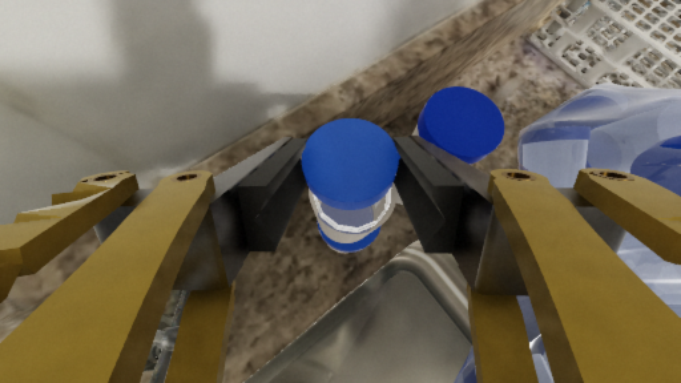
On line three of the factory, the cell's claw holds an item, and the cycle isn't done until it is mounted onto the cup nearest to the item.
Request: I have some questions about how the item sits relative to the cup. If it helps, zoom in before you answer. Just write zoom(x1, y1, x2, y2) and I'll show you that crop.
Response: zoom(220, 40, 420, 240)
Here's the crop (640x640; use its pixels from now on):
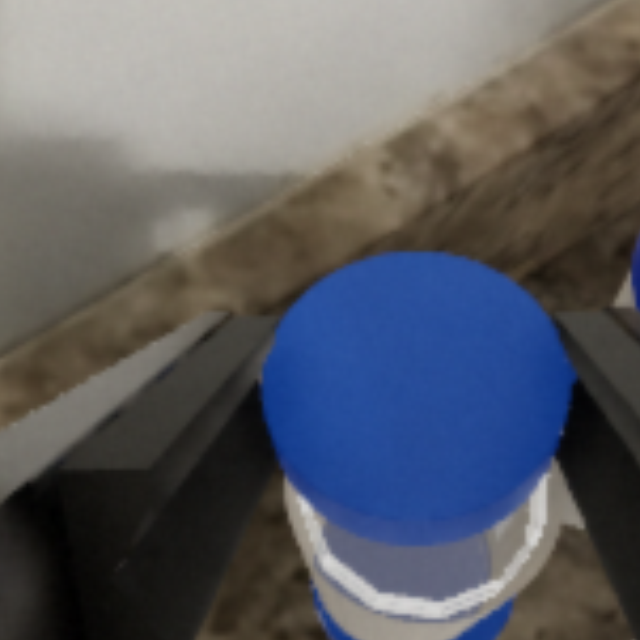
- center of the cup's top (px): (424, 485)
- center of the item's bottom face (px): (414, 408)
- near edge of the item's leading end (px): (380, 542)
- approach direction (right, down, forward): [-0.05, 0.31, 0.95]
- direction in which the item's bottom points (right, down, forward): [0.03, 0.40, 0.92]
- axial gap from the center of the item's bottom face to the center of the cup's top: 3.3 mm
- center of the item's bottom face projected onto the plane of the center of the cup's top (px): (413, 417)
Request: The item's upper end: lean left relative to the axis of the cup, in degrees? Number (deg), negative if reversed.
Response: 5
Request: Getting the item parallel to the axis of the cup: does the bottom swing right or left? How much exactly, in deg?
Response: left, 5°
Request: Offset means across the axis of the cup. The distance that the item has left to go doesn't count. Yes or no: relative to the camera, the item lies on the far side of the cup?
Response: Yes
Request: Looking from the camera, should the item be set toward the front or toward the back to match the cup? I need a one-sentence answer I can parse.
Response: It should be set toward the front.
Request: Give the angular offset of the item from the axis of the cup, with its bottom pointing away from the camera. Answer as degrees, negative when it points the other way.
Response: -4
